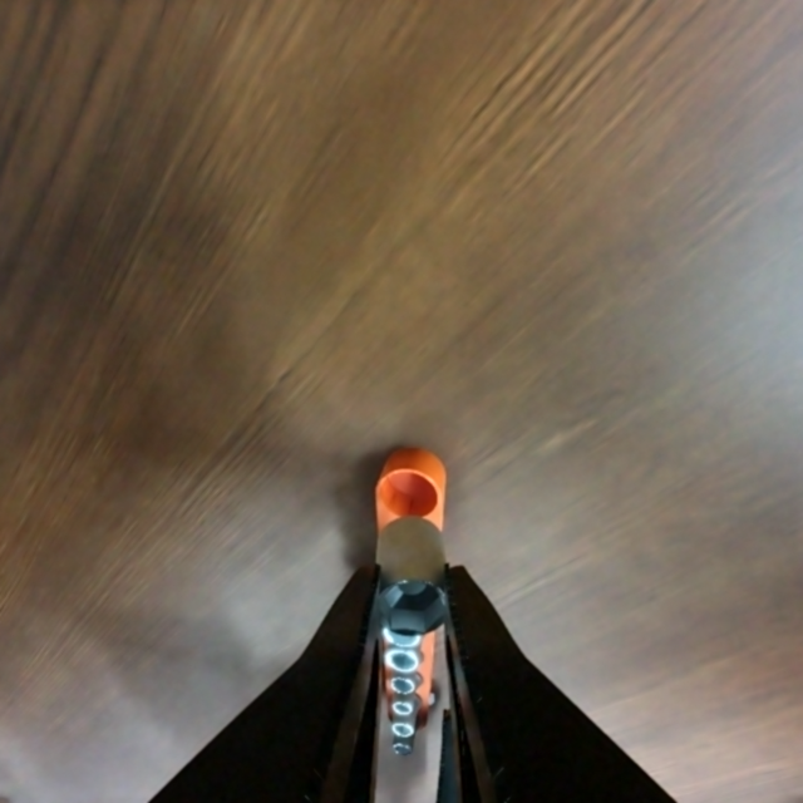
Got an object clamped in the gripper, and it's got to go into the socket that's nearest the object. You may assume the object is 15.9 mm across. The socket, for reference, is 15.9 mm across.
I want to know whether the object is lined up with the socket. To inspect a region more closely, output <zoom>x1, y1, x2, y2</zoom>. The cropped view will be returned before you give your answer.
<zoom>270, 410, 500, 640</zoom>
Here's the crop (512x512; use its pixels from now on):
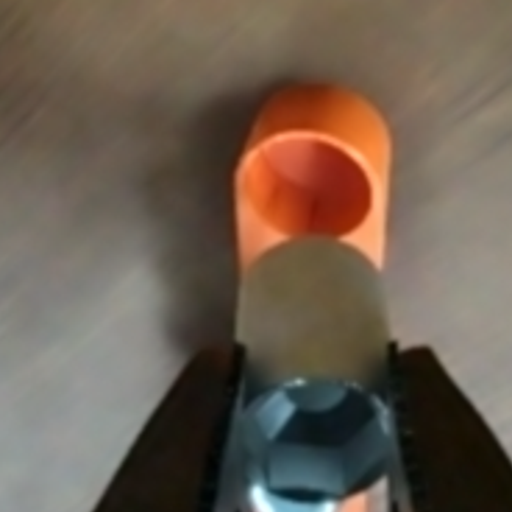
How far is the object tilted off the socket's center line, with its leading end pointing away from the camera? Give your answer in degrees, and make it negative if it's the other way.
7
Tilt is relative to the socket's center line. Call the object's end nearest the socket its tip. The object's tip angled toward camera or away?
away
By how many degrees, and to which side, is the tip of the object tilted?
9° to the left
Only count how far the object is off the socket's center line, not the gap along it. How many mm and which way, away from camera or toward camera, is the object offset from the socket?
1.1 mm toward the camera.
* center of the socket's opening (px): [307, 190]
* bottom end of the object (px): [312, 293]
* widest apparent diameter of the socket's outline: 129 px
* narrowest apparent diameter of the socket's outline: 101 px
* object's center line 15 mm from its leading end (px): [315, 397]
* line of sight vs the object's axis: 39 degrees
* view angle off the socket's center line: 39 degrees
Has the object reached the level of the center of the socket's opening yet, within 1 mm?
no
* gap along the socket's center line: 1.77 cm
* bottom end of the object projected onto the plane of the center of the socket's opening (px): [335, 190]
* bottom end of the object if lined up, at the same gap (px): [281, 292]
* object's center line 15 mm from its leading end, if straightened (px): [287, 406]
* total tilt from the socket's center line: 12 degrees
